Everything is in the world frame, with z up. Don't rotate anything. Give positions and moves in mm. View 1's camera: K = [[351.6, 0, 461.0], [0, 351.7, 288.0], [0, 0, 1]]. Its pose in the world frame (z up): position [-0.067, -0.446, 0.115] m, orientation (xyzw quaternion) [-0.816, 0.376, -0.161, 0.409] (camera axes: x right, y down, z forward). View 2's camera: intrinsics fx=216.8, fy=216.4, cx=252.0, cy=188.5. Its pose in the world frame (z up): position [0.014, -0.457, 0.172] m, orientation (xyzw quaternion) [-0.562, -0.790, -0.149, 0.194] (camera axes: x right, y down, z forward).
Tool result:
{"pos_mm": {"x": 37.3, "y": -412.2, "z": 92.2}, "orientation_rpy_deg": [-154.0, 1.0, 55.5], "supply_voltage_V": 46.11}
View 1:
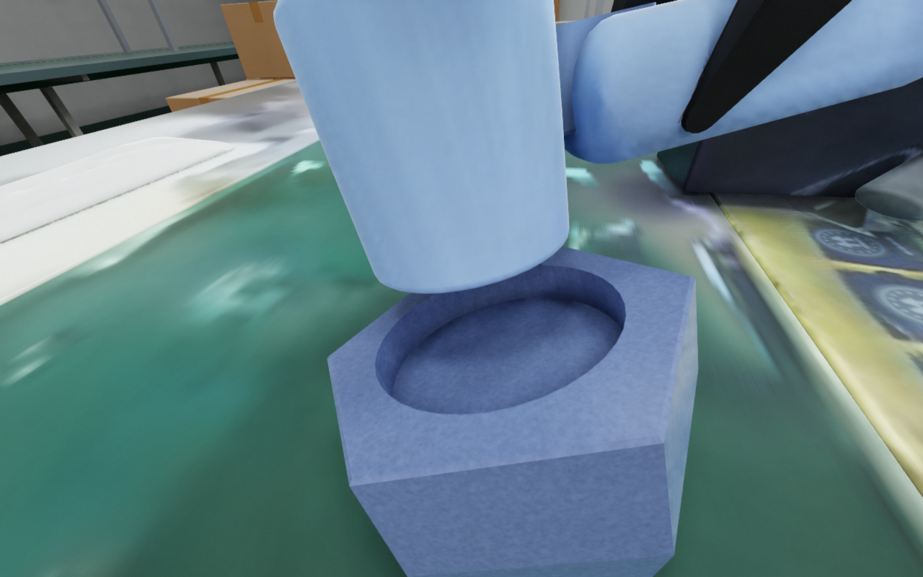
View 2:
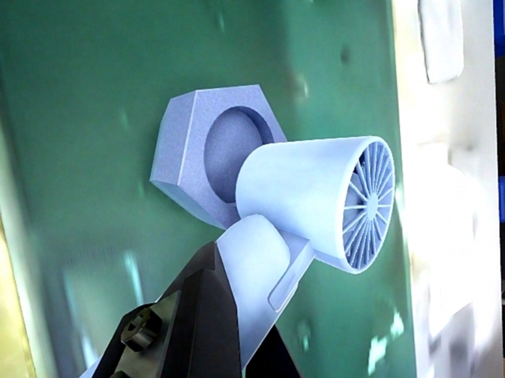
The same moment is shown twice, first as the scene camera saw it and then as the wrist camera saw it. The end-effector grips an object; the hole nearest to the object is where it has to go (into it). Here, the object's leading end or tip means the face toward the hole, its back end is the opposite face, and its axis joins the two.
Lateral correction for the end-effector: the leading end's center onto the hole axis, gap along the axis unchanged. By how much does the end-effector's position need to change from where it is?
{"x": -13.1, "y": -13.7, "z": 4.9}
